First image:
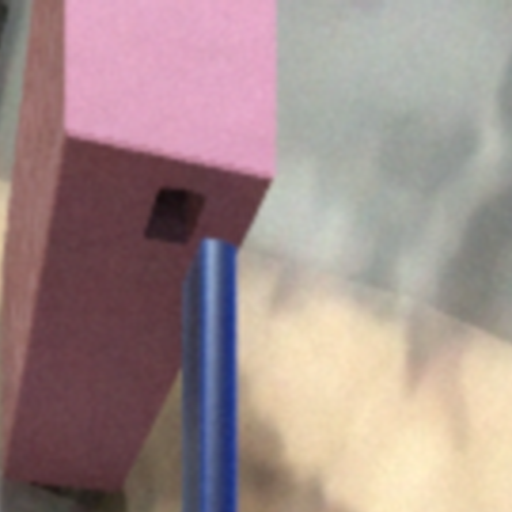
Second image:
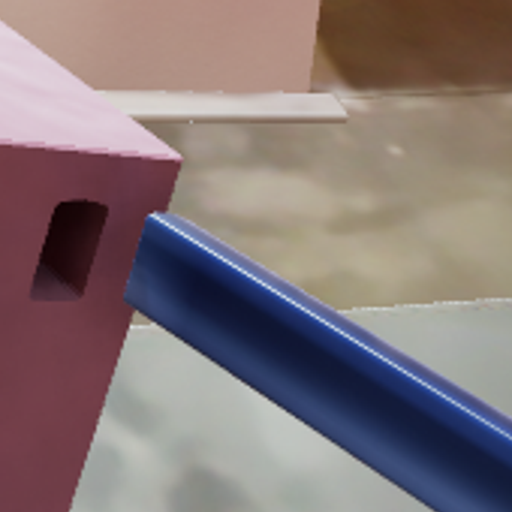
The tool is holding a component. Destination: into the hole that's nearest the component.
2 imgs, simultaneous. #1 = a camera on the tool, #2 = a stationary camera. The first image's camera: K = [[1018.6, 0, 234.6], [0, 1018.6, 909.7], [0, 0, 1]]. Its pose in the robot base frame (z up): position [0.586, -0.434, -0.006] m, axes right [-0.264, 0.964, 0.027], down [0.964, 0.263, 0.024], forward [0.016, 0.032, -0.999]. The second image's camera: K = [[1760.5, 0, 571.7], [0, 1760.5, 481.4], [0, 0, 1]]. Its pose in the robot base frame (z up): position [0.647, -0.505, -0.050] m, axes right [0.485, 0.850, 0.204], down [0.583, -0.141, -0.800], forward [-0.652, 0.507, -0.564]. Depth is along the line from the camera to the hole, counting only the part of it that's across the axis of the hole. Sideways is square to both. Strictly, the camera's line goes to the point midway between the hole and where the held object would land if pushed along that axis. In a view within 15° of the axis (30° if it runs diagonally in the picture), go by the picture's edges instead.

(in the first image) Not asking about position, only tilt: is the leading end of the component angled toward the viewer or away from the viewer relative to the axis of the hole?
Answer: Away

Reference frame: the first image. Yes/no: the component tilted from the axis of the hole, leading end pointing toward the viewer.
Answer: No

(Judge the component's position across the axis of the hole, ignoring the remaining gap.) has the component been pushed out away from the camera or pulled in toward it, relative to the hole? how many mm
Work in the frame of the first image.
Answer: pulled in toward the camera, 1.9 mm

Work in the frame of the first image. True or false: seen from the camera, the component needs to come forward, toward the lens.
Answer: False

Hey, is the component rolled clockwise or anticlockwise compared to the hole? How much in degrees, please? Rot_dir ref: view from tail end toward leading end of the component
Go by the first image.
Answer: Clockwise, 3 degrees

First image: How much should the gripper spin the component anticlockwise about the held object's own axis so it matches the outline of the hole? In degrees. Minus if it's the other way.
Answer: 3

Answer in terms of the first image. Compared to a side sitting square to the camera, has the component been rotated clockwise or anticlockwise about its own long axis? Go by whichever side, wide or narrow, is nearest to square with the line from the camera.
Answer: Clockwise
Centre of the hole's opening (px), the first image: [174, 216]
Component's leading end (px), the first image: [209, 264]
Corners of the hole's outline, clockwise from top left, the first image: [160, 184], [208, 194], [187, 246], [142, 237]
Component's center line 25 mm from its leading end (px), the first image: [209, 462]
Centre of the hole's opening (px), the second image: [69, 251]
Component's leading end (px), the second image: [153, 258]
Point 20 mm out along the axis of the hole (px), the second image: [198, 358]
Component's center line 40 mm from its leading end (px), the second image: [451, 448]
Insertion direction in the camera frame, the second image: [-0.69, -0.53, 0.50]
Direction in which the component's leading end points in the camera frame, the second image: [-0.71, -0.44, 0.55]
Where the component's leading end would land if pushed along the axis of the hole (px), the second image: [111, 224]
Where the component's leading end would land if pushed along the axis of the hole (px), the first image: [209, 207]

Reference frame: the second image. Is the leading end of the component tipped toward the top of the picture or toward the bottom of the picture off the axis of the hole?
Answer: Down

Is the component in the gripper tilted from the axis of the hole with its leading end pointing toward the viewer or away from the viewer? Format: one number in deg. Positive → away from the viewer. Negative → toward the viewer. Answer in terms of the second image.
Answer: 4

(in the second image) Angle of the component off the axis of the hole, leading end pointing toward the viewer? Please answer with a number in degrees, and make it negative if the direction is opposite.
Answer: -4
